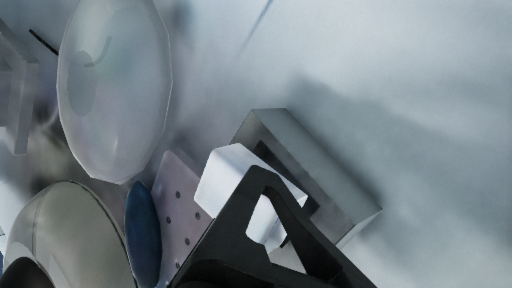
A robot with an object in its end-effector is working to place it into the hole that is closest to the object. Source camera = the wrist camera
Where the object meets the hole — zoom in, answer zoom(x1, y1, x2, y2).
zoom(180, 50, 380, 250)
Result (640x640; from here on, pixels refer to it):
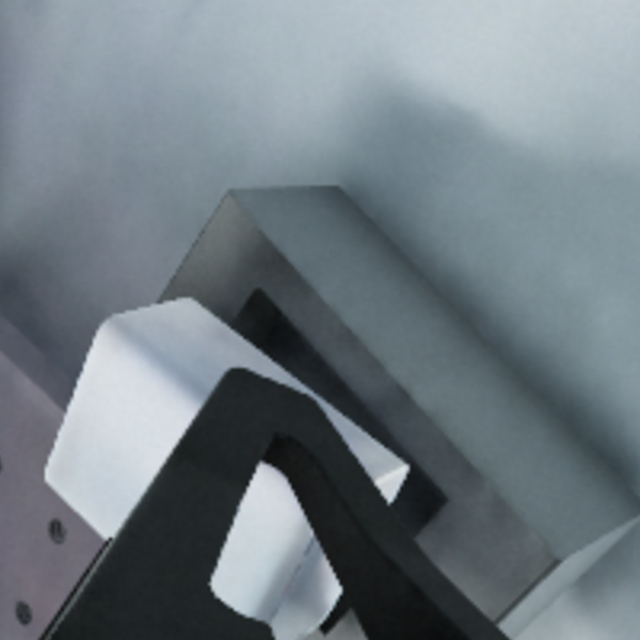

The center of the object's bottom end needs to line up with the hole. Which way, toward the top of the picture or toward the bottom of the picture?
Down

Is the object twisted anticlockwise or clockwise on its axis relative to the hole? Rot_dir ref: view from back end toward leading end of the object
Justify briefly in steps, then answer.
Across its leading end, its midline runs from (161, 372) to (367, 544)
Matched to the hole, that would run from (170, 355) to (355, 561)
So it's rolled about 10° anticlockwise
Answer: Anticlockwise

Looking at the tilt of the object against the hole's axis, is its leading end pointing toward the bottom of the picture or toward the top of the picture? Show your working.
Leading end at (259, 454)
10 mm back along its center line: (221, 471)
If it were straight, that would be at (218, 466)
The difference has a component of 5.8 px toward the bottom of the picture
At about 6.53 px/mm, that's 5.8 / 6.53 = 0.9 mm
Its back end leans asin(0.9 / 10) = 5° that way, so its leading end points toward the top of the picture
Answer: Up

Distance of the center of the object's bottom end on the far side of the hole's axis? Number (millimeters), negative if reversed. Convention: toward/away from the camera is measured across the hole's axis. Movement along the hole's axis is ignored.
2.7

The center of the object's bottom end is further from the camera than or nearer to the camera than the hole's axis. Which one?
Further

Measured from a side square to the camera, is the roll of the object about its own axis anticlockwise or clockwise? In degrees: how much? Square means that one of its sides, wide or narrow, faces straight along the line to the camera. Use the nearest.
32° anticlockwise
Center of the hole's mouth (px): (291, 458)
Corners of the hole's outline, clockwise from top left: (259, 282), (449, 499), (325, 636), (161, 424)
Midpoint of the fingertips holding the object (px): (210, 465)
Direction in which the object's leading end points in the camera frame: [0.60, -0.17, 0.78]
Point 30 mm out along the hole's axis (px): (164, 498)
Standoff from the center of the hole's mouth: 4.3 mm
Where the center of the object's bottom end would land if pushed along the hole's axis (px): (275, 449)
